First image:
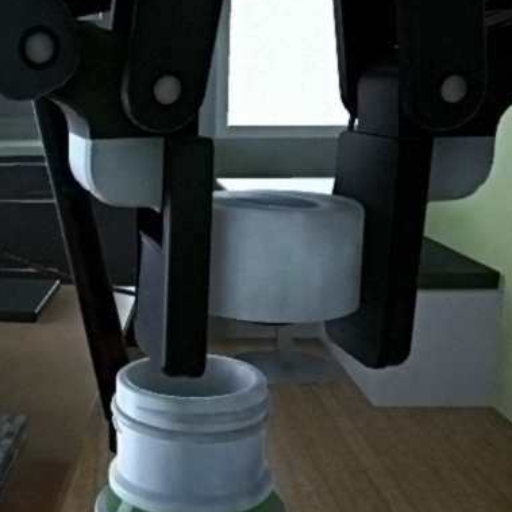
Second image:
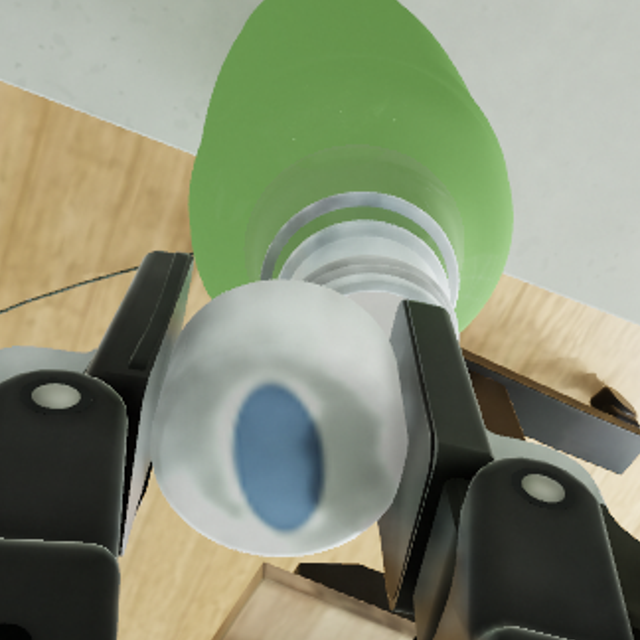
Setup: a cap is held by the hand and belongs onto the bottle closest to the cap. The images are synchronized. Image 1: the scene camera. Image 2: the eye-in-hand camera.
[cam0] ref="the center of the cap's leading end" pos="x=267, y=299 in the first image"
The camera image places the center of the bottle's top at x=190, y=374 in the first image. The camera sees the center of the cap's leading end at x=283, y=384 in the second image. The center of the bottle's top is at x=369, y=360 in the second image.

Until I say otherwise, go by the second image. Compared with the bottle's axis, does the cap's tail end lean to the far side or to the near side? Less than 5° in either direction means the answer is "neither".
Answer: neither
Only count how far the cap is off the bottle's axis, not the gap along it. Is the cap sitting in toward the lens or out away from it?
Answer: in
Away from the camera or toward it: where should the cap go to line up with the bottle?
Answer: Away from it
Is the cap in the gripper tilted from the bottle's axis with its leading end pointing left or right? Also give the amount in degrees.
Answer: 0°
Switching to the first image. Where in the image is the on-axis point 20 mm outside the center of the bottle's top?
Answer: x=192, y=260
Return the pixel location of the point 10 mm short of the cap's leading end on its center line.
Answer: x=269, y=241
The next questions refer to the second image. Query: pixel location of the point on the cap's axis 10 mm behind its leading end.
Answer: x=280, y=427
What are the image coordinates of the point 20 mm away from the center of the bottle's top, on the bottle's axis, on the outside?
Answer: x=379, y=440
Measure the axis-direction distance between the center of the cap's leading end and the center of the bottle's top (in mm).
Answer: 13.2 mm
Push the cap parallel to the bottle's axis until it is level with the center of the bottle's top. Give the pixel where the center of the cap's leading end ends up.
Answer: x=285, y=336
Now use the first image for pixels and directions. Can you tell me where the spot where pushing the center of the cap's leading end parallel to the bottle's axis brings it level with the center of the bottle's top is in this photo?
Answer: x=264, y=372
